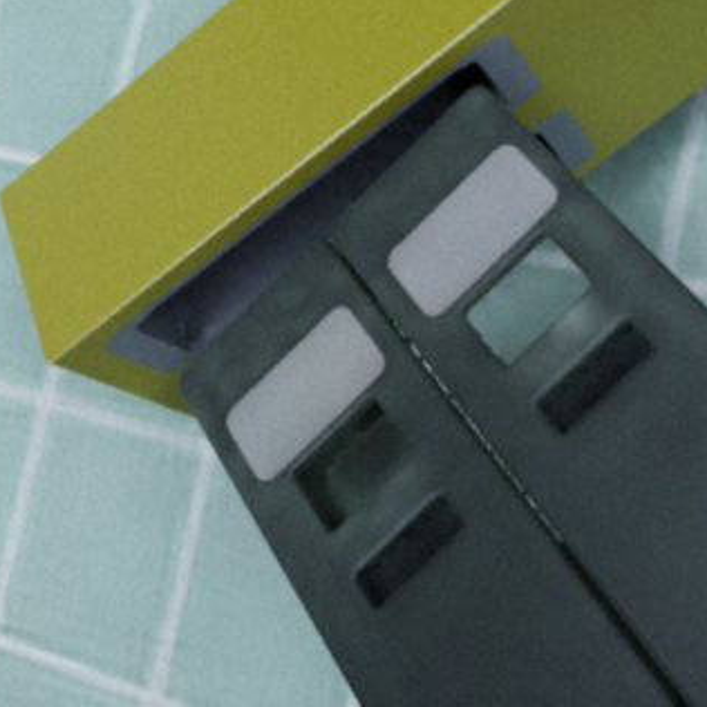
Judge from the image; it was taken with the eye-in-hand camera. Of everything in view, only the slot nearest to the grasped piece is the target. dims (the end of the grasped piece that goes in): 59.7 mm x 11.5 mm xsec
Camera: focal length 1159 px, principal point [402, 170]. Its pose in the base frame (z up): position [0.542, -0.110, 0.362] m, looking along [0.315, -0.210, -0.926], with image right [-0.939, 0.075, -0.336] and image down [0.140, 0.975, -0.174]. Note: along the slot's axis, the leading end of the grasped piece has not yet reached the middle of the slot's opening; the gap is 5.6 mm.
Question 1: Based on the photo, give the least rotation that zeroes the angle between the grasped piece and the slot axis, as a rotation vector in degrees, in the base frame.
[0, 3, -8]
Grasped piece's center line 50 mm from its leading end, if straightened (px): [504, 556]
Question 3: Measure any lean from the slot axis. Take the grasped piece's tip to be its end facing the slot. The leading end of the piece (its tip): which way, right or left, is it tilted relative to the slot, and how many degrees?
Left, 8°
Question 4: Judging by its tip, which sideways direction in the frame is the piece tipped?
Left
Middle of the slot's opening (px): [322, 215]
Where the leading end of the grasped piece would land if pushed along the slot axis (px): [325, 214]
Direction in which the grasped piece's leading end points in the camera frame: [-0.53, -0.61, 0.60]
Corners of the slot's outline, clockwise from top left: [130, 327], [472, 57], [514, 104], [191, 354]
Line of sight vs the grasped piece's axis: 54°
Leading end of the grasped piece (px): [340, 242]
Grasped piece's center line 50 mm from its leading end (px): [553, 521]
